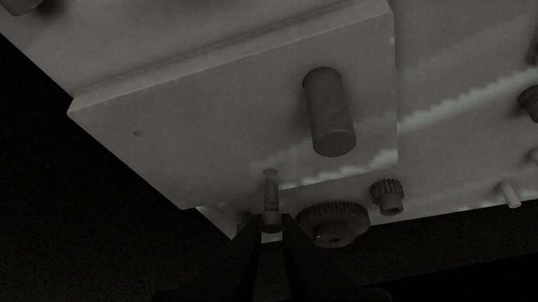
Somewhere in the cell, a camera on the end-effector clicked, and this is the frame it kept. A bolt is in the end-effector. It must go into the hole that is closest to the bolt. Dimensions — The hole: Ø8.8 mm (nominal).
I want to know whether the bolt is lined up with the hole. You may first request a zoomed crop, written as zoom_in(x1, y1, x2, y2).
zoom_in(230, 150, 330, 250)
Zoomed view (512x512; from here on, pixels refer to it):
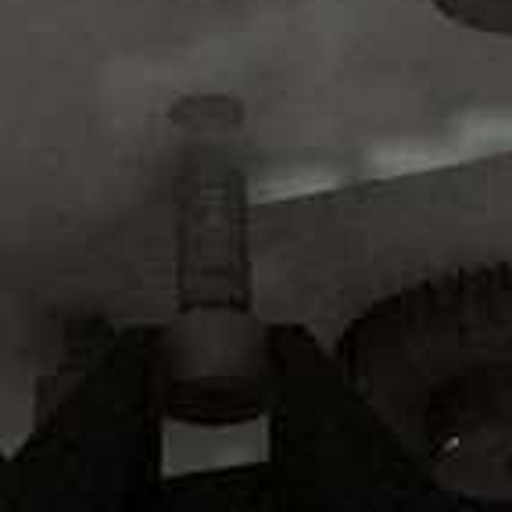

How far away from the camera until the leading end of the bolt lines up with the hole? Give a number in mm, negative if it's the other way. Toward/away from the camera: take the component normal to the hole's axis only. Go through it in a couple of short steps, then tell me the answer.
Leading end at (211, 180), hole at (206, 115)
Gap along the axis ≈ 7.1 mm
Pushed straight in, it lands at (209, 130)
Its miss has a component of 14.8 px away from the camera
Scale that way ≈ 4.67 px/mm
Offset = 14.8 / 4.67 = 3.2 mm
Answer: -3.2

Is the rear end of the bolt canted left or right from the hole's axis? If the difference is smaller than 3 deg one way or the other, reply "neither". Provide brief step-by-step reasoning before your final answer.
Leading end at (211, 180)
20 mm back along its center line: (214, 333)
If it were straight, that would be at (217, 335)
The difference has a component of 3.7 px left
At about 9.05 px/mm, that's 3.7 / 9.05 = 0.4 mm
Its rear end leans asin(0.4 / 20) = 1° that way, so its leading end points right
Answer: neither
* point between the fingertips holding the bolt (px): (224, 347)
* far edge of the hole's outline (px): (207, 136)
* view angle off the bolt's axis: 57 deg
